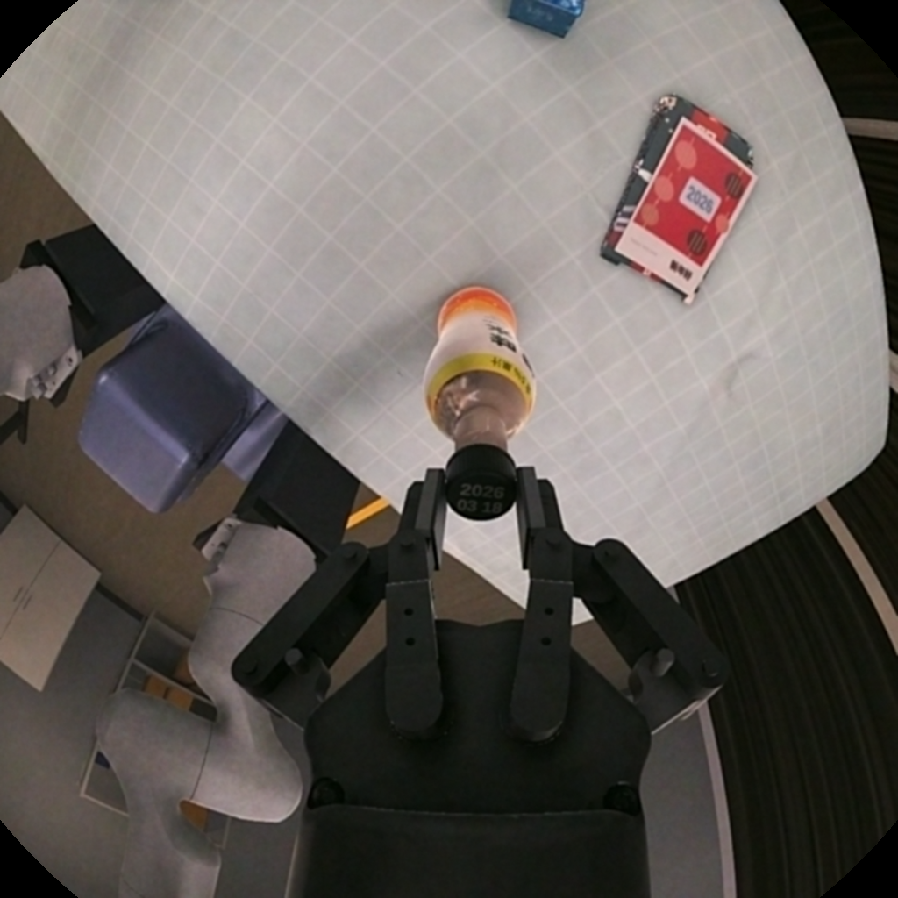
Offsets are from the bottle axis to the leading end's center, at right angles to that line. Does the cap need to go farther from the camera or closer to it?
Farther from the camera, by 3.2 mm.
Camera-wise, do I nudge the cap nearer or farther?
farther
